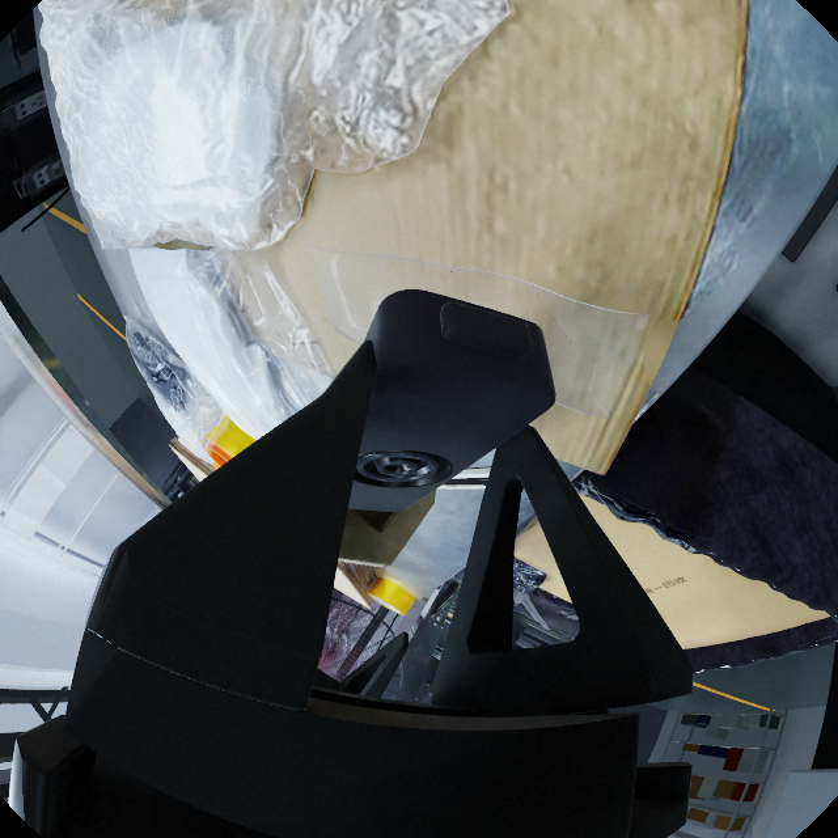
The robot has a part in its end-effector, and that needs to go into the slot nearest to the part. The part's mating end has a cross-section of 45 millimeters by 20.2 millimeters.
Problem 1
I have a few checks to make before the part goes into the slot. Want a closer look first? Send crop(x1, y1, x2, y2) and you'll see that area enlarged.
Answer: crop(270, 290, 560, 580)
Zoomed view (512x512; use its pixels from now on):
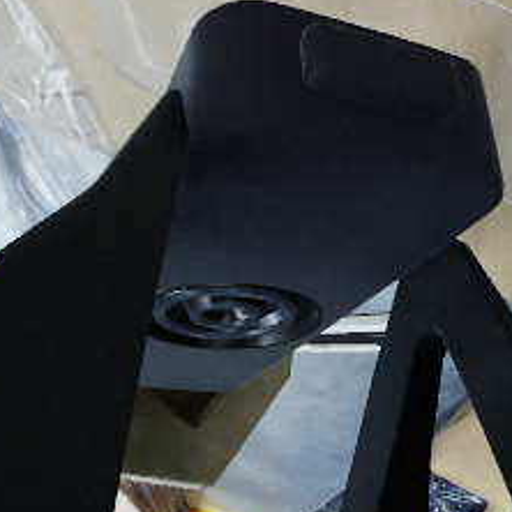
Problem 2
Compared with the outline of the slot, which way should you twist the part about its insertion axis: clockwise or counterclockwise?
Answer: Twist it clockwise.
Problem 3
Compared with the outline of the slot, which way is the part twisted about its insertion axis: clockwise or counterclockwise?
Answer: It's twisted counterclockwise.
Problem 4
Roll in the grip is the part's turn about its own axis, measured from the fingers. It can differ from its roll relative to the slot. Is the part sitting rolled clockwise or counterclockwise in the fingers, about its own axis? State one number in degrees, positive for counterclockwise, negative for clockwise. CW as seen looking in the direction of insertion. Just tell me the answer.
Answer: 14
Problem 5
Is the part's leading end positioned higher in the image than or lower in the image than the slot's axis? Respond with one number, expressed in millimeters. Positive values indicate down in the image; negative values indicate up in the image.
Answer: 2.7
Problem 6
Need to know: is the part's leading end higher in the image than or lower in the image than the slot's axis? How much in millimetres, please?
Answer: Lower, 2.7 mm
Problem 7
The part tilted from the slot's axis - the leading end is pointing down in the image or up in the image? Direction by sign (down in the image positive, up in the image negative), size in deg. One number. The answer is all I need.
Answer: 1
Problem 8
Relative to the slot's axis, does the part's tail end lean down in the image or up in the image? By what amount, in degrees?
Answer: Up, 1°
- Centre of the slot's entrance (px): [156, 351]
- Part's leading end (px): [156, 354]
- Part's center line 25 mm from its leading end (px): [178, 329]
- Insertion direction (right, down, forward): [-0.36, 0.39, 0.85]
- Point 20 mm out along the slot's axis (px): [173, 334]
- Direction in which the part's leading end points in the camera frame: [-0.36, 0.41, 0.84]
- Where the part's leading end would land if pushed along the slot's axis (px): [150, 359]
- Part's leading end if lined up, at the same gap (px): [162, 345]
